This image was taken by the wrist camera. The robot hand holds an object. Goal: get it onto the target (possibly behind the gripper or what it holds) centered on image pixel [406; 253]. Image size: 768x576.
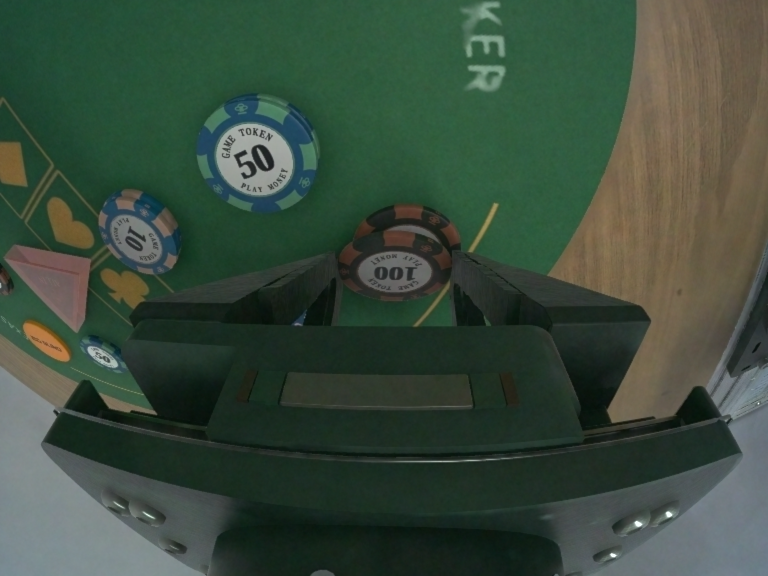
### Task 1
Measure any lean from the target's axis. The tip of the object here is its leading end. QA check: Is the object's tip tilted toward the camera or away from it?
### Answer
The tip is tilted 13° toward the camera.
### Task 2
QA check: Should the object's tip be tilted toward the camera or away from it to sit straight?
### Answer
The tip should be tilted 13° away from the camera.
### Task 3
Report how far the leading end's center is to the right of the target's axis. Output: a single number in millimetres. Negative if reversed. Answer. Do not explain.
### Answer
-4
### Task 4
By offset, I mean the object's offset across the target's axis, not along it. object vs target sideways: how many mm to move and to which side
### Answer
4 mm, right
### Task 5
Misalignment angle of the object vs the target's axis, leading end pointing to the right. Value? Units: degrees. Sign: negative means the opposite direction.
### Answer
0
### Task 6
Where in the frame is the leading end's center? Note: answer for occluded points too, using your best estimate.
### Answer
[394, 266]
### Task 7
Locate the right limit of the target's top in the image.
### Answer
[461, 254]
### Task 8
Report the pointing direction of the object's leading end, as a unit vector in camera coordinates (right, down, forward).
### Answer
[0.02, -0.86, 0.52]
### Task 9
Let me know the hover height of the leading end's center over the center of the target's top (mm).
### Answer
7 mm
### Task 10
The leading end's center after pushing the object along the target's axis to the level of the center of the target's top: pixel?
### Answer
[395, 253]
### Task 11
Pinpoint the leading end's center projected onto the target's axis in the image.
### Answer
[407, 266]
